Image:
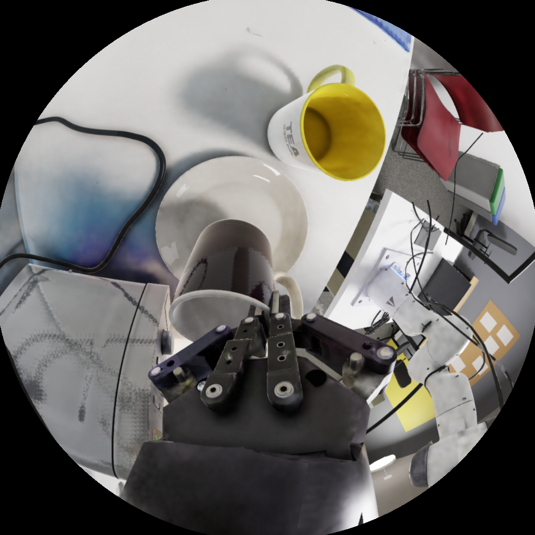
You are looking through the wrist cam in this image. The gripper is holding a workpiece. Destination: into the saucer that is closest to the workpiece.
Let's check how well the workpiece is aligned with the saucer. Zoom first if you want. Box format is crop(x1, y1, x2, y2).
crop(50, 70, 360, 380)
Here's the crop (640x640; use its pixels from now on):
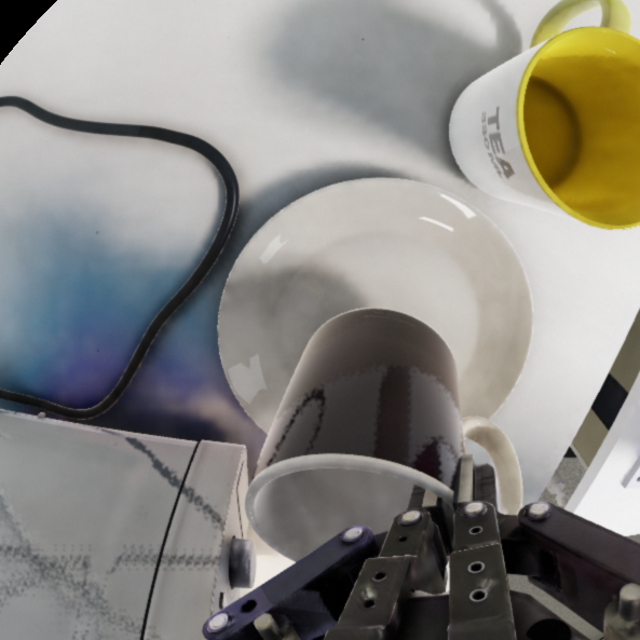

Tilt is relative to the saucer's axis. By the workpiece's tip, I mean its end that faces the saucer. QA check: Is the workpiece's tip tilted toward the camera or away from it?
The tip is tilted 6° toward the camera.

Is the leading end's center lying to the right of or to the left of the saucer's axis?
Left

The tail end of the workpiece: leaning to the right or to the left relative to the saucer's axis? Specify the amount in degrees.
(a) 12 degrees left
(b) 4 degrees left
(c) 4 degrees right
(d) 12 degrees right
a

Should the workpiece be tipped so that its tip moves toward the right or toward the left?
Its tip should move toward the left.

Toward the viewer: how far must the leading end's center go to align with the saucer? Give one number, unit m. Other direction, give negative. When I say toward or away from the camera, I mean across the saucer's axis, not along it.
+0.010

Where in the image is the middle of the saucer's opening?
(379, 347)

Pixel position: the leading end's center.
(379, 374)

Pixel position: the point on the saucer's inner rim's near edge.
(356, 184)

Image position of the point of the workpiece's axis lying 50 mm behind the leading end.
(368, 438)

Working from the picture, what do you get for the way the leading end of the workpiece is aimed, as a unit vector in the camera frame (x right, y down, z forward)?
[-0.03, -0.66, 0.75]

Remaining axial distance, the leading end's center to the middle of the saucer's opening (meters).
0.012 m

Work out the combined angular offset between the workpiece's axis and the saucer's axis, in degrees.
13 degrees
